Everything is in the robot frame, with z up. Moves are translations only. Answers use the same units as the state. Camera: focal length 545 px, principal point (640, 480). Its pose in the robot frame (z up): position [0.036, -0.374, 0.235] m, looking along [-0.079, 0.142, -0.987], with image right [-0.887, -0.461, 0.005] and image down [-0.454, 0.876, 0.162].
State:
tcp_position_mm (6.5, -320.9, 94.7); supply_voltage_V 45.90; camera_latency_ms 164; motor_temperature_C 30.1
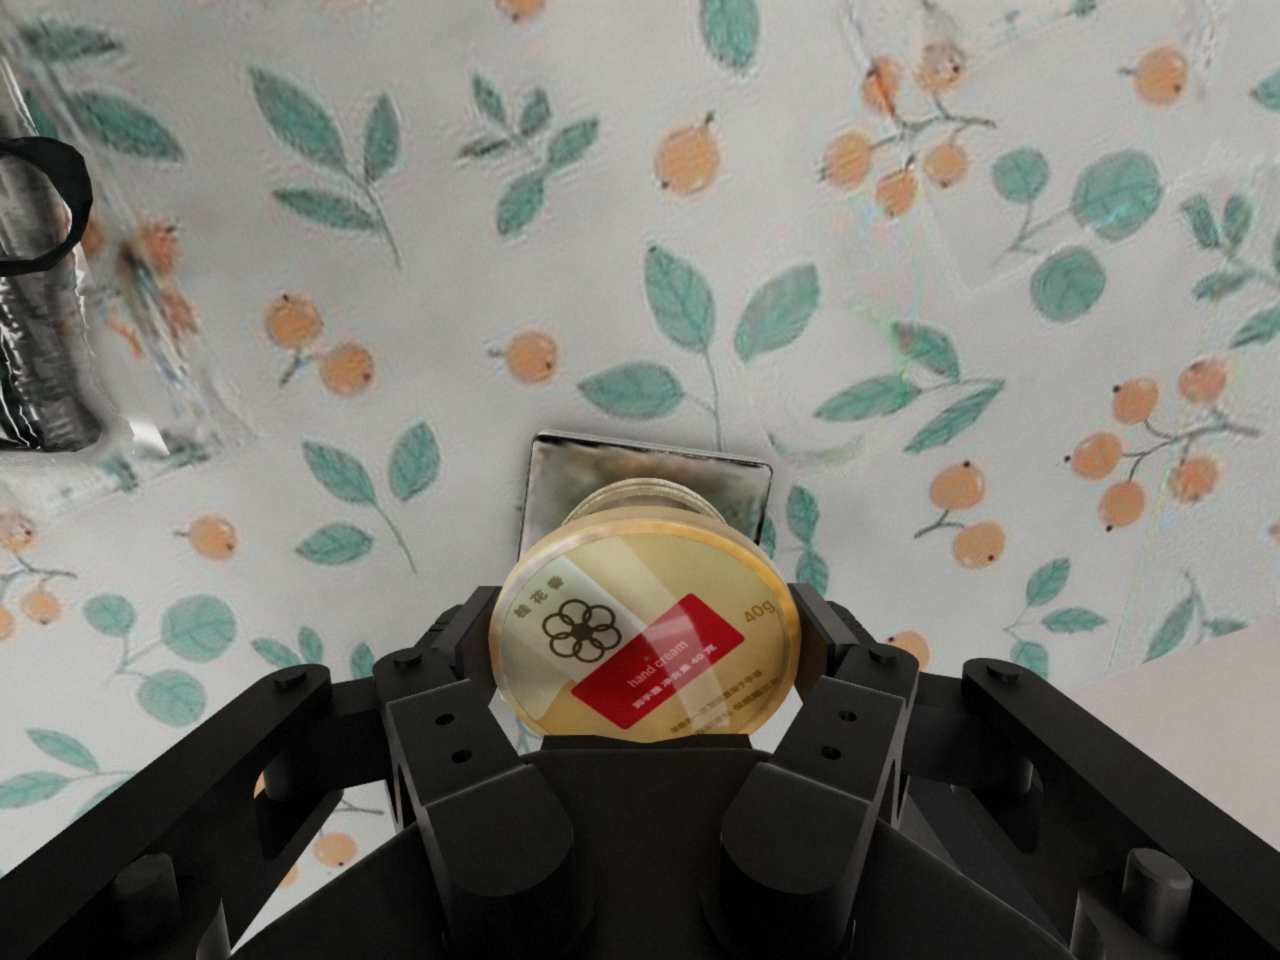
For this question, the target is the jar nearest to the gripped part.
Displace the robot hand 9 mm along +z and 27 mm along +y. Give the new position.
(6.5, -293.9, 103.7)
